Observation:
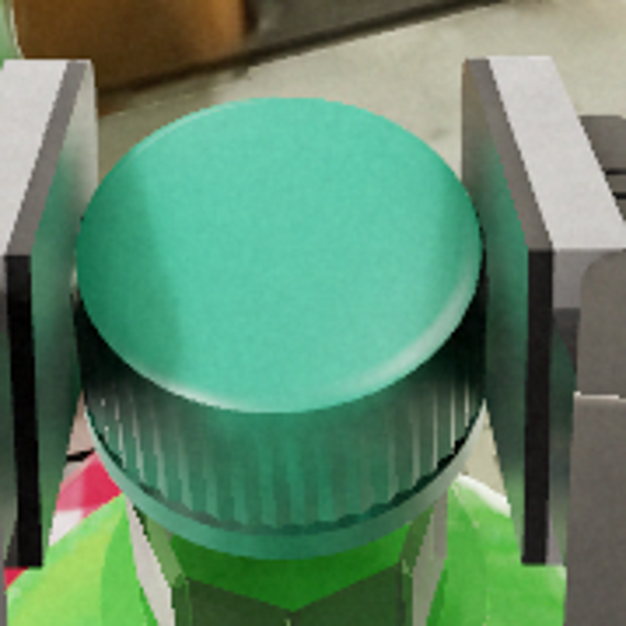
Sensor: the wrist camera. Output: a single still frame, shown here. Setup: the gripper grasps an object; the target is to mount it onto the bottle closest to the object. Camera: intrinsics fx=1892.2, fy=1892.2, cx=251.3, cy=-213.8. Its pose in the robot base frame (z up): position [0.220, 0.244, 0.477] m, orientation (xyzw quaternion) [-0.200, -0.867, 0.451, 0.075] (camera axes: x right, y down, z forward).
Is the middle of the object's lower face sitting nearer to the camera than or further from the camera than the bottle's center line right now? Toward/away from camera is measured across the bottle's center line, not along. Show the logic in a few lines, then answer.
Bottom at (285, 376), bottle at (286, 475)
Gap along the axis ≈ 10.6 mm
Pushed straight on, it lands at (290, 458)
Its miss has a component of 16.6 px further from the camera
Scale that way ≈ 10.81 px/mm
Offset = 16.6 / 10.81 = 1.5 mm
Answer: Further

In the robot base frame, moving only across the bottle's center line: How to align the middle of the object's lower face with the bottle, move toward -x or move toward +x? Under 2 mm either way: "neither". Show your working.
Move to the right ≈ -0.4 mm, along [-0.93, 0.38, 0.00]
Move further from the camera ≈ -1.5 mm, along [-0.38, -0.93, 0.00]
x: -0.4 × -0.93 + -1.5 × -0.38 = 0.9 mm
Answer: neither

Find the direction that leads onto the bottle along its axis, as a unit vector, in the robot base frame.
[0.00, 0.00, -1.00]

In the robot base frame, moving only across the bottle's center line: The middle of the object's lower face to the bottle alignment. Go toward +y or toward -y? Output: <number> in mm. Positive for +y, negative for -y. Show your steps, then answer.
Move to the right ≈ -0.4 mm, along [-0.93, 0.38, 0.00]
Move further from the camera ≈ -1.5 mm, along [-0.38, -0.93, 0.00]
y: -0.4 × 0.38 + -1.5 × -0.93 = 1.2 mm
Answer: +1.2

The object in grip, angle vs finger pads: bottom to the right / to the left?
Right

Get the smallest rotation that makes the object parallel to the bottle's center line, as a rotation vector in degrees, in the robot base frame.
[0, 0, 0]

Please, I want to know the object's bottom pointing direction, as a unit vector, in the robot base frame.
[0.01, 0.00, -1.00]

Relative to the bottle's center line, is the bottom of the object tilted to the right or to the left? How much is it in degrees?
0°
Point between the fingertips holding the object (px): (280, 203)
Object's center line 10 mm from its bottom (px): (280, 292)
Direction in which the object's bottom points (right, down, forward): [0.05, 0.81, 0.58]
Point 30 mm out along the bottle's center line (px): (269, 223)
